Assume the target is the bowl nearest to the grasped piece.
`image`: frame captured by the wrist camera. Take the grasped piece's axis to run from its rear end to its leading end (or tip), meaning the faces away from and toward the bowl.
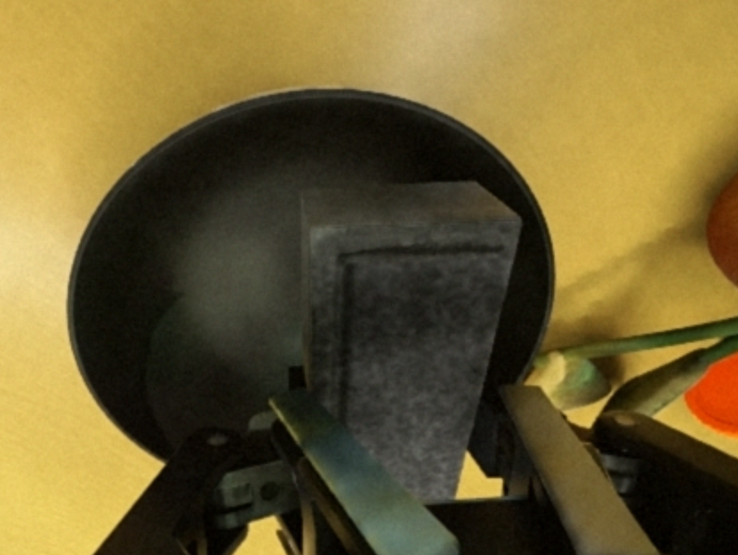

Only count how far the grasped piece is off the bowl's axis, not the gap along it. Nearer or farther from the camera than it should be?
farther
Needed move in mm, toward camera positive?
6.8 mm
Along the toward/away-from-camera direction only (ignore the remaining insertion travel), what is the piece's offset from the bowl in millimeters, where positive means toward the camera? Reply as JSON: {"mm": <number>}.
{"mm": -6.8}
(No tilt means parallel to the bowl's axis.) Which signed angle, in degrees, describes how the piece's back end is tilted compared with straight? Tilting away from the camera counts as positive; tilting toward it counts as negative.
-3°
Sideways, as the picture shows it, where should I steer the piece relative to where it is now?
Further left
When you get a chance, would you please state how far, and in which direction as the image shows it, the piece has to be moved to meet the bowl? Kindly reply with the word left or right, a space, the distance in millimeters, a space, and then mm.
left 19.4 mm
